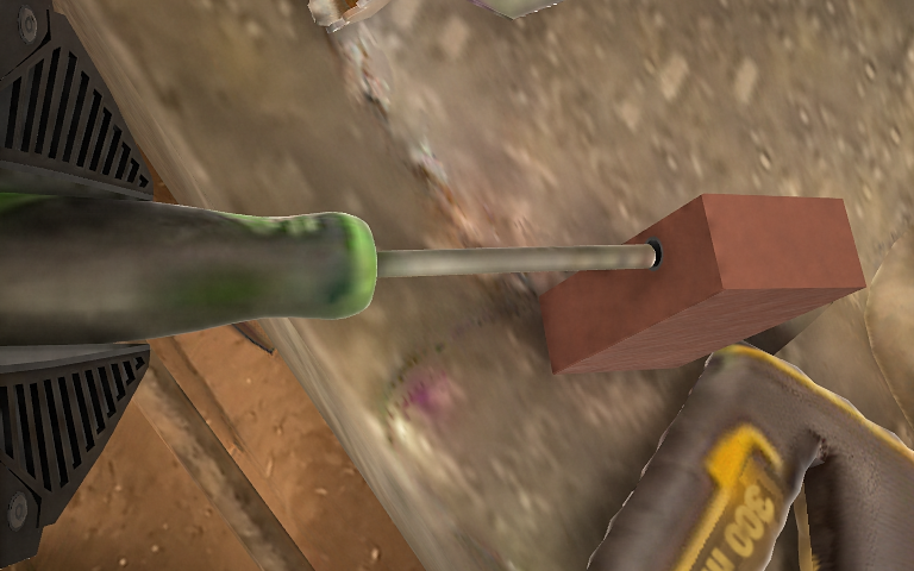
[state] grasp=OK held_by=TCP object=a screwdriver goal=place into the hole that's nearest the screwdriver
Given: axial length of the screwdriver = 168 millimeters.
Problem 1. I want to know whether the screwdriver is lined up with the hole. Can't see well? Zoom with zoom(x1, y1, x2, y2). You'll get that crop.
zoom(490, 140, 710, 360)
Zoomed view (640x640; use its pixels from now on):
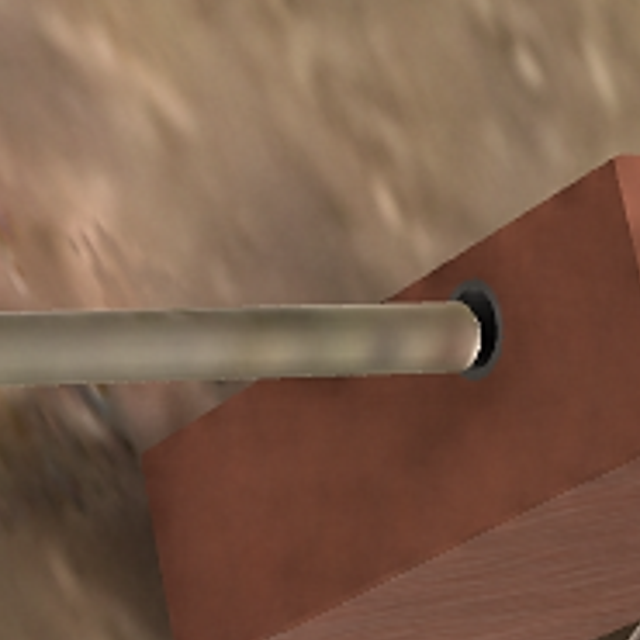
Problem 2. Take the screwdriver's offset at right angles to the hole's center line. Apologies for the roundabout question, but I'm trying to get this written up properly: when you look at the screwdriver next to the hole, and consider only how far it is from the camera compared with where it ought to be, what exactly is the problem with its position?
It's too close to the camera
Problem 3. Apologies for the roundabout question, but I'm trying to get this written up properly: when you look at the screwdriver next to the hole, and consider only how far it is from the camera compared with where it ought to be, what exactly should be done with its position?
Move it farther from the camera
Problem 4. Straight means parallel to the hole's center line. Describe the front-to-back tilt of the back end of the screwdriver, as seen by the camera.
Leaning away from the camera
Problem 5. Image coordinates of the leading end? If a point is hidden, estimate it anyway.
[466, 337]
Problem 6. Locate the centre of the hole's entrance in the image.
[473, 329]
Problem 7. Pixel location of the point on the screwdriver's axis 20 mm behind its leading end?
[246, 337]
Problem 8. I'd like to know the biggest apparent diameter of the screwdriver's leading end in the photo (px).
70
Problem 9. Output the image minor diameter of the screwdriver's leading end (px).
39
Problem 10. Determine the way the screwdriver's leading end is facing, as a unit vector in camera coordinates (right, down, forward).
[0.92, -0.01, 0.39]
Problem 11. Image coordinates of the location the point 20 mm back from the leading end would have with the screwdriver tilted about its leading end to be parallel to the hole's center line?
[256, 336]
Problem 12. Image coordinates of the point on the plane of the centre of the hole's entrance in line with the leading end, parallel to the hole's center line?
[519, 337]
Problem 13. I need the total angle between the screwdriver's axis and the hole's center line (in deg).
4
